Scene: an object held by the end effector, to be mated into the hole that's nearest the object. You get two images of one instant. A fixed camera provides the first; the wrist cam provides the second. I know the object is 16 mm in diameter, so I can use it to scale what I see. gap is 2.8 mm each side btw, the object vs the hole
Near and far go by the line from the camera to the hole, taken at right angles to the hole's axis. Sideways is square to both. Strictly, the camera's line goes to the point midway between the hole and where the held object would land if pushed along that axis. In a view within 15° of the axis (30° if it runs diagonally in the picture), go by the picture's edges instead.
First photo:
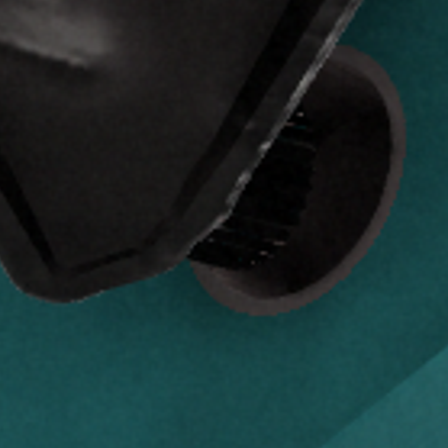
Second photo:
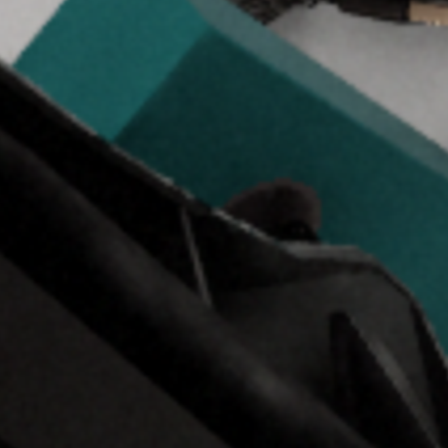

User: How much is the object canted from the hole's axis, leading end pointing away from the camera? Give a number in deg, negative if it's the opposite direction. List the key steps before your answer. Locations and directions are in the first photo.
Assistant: Leading end at (260, 180)
10 mm back along its center line: (161, 154)
If it were straight, that would be at (177, 141)
The difference has a component of 10.3 px further from the camera
At about 8.09 px/mm, that's 10.3 / 8.09 = 1.3 mm
Its back end leans asin(1.3 / 10) = 7° that way, so its leading end points nearer to the camera
Answer: -7

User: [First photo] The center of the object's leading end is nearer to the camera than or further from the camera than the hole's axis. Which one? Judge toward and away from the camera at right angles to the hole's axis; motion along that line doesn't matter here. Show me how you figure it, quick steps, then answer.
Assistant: The first photo: leading end at (260, 180), hole at (291, 177)
The second photo: leading end at (266, 256), hole at (254, 243)
Let g be the gap along the axis, d the offset away from the first photo's camera, and s the offset downward in the first photo
s ≈ 1.4 mm
In the first photo it looks 2.2 mm out along the axis: 0.73 g + 0.68 d = 2.2
In the second photo it looks 0.2 mm across the axis (right is positive): -0.64 d + 0.77 s = 0.2
Solving: g = 1.7 mm, d = 1.4 mm
Answer: further

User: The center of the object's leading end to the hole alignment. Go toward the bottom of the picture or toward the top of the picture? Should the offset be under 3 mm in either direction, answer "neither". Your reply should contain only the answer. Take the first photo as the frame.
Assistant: neither
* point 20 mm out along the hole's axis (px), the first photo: (123, 97)
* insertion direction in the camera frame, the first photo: [0.51, 0.35, 0.79]
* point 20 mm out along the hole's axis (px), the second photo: (325, 335)
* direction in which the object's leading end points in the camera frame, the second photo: [-0.57, -0.59, 0.57]
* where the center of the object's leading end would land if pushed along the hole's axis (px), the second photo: (260, 248)
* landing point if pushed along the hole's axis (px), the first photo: (274, 187)
